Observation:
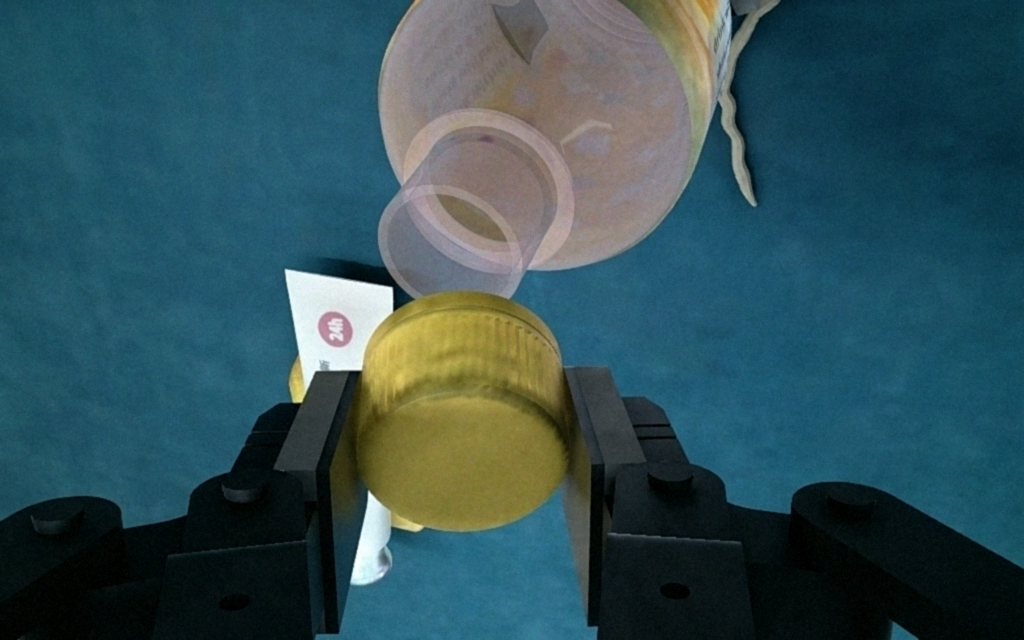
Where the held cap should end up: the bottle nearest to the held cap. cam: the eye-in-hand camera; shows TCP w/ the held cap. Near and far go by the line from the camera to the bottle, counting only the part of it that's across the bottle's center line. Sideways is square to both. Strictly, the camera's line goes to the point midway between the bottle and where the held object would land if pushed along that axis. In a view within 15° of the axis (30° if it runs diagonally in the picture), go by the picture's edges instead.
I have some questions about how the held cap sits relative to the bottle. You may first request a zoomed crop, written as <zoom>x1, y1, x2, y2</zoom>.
<zoom>310, 110, 750, 550</zoom>
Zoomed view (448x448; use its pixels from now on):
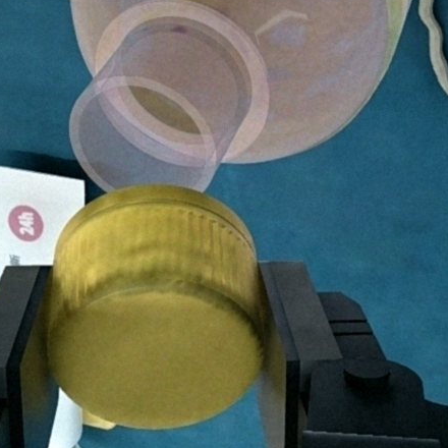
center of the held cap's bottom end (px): [155, 264]
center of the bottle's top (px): [141, 145]
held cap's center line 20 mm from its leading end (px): [156, 361]
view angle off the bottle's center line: 39°
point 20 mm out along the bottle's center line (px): [93, 216]
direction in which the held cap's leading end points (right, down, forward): [-0.04, -0.62, 0.78]
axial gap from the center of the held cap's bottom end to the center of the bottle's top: 18.2 mm
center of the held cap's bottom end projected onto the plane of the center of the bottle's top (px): [193, 197]
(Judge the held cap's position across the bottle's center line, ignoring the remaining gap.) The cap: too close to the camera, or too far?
Too far
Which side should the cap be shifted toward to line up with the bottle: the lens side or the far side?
the lens side
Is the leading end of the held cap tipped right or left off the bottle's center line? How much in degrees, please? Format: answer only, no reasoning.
left, 19°
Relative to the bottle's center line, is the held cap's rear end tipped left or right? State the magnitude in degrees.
right, 19°
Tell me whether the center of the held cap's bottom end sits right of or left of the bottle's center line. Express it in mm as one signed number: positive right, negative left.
11.7
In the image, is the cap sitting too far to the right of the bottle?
Yes
